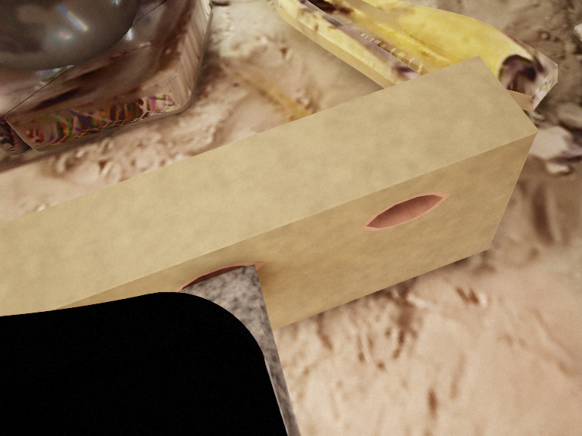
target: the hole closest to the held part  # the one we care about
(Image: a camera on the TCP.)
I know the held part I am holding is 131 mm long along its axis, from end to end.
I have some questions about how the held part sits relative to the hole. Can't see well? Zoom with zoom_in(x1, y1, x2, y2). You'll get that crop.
zoom_in(120, 210, 280, 370)
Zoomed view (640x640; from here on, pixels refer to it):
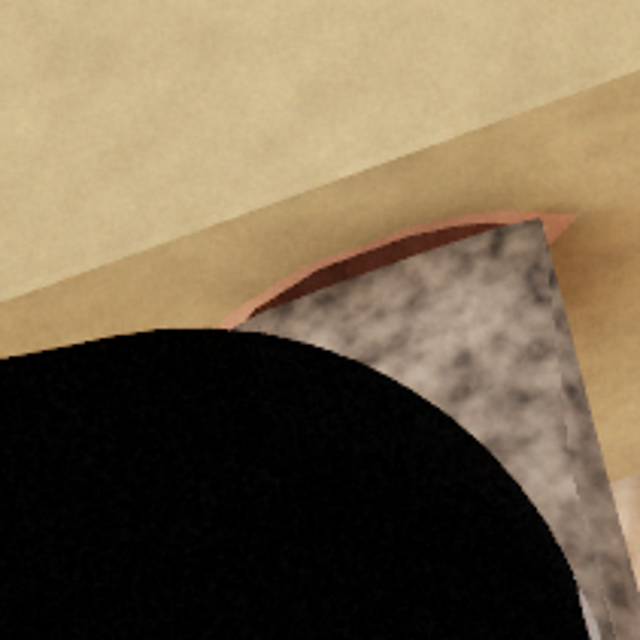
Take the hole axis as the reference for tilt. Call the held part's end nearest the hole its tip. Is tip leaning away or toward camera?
away
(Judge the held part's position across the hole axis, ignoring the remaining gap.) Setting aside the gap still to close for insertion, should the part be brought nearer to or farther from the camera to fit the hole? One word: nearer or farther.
farther
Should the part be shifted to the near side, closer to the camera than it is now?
No
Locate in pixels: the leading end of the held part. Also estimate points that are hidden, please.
(385, 272)
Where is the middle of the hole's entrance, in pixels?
(386, 286)
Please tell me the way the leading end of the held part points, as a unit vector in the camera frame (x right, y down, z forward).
[-0.31, -0.78, 0.55]
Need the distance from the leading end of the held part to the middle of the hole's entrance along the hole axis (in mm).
2
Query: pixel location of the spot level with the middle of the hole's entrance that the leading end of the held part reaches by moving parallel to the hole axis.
(379, 251)
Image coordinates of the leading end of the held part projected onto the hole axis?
(392, 306)
